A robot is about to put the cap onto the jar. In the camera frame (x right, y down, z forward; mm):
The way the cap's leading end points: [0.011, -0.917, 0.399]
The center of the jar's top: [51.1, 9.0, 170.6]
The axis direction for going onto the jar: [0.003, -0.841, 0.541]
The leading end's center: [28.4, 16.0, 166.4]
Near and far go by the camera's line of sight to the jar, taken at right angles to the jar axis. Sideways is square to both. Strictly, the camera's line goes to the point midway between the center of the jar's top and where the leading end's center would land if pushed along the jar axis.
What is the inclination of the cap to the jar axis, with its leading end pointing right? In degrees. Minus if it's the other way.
+3

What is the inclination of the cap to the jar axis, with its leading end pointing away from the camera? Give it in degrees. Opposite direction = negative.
-9

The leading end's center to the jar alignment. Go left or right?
right
